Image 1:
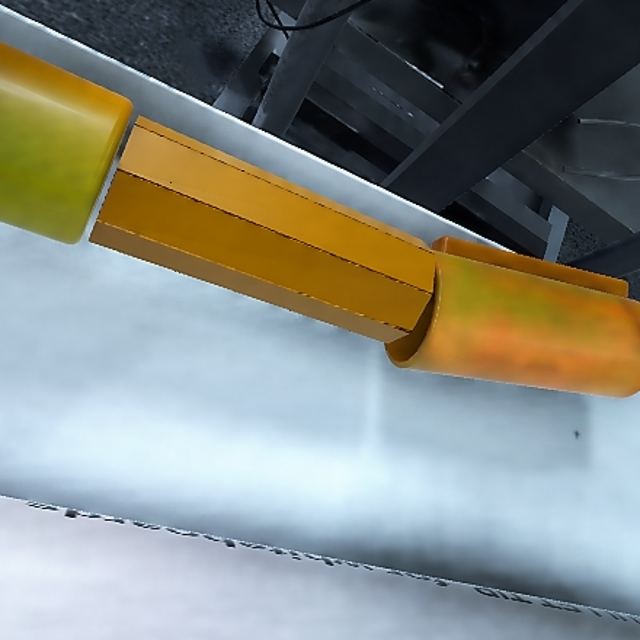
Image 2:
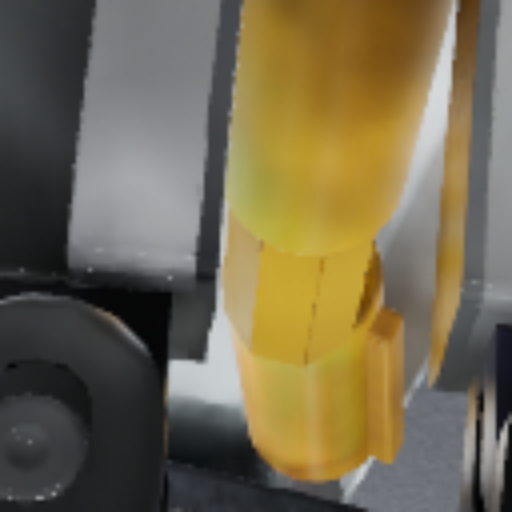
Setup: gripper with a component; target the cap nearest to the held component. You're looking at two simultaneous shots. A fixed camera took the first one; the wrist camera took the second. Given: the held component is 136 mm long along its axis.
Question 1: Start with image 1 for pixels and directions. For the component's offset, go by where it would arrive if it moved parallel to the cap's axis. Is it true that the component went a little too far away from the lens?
No
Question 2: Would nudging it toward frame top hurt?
Yes
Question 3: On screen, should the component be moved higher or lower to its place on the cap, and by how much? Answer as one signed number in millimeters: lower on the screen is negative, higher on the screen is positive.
-1.9 mm
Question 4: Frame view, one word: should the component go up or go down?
down
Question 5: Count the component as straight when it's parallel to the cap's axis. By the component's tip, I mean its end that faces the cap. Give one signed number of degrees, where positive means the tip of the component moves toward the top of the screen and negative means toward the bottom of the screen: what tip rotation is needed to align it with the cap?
8
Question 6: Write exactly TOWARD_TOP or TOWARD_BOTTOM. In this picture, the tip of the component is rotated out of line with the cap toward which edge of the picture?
TOWARD_BOTTOM
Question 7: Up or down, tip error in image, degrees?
Down 8°
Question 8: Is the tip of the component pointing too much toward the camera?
No
